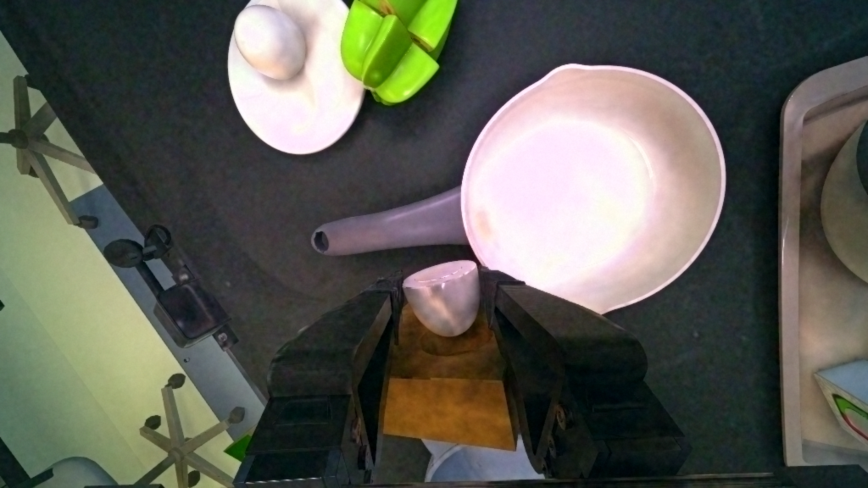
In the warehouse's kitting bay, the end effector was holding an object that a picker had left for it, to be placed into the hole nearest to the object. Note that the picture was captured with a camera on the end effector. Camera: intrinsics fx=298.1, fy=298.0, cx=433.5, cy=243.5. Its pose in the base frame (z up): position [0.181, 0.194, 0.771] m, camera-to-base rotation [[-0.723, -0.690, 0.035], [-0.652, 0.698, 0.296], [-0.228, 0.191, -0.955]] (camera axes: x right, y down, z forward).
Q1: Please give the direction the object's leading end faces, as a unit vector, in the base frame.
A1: [-0.85, 0.53, -0.01]
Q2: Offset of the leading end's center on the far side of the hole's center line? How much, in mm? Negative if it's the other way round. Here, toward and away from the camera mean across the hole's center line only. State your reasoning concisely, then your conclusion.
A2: Leading end at (455, 332), hole at (456, 335)
Gap along the axis ≈ 2.1 mm
Pushed straight in, it lands at (456, 336)
Its miss has a component of 1.4 px towards the camera
Scale that way ≈ 0.95 px/mm
Offset = 1.4 / 0.95 = 1.5 mm
=> -1.5
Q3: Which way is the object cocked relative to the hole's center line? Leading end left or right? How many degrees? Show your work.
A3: Leading end at (455, 332)
30 mm back along its center line: (438, 274)
If it were straight, that would be at (443, 273)
The difference has a component of 4.4 px left
At about 2.15 px/mm, that's 4.4 / 2.15 = 2.0 mm
Its rear end leans asin(2.0 / 30) = 4° that way, so its leading end points right
=> 4 degrees right
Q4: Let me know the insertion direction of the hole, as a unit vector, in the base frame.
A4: [-0.81, 0.58, 0.00]
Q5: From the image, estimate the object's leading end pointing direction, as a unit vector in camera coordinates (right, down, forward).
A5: [0.27, 0.95, 0.14]
